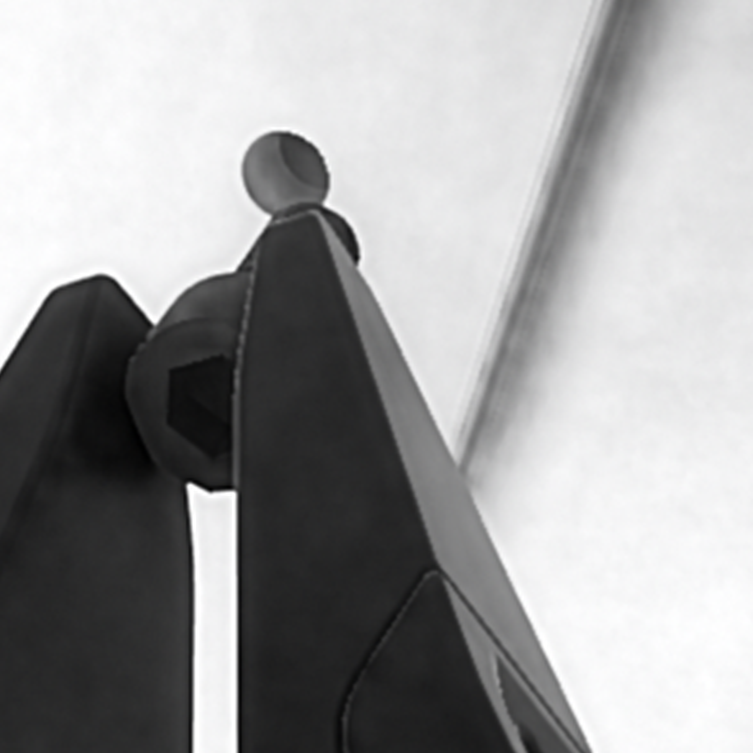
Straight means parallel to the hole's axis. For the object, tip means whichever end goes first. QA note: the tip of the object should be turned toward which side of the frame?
Right
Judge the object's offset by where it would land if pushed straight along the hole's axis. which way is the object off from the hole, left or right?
right
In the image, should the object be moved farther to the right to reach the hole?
No
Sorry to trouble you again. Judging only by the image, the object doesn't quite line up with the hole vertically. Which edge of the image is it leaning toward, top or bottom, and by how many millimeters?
Top, 3 mm
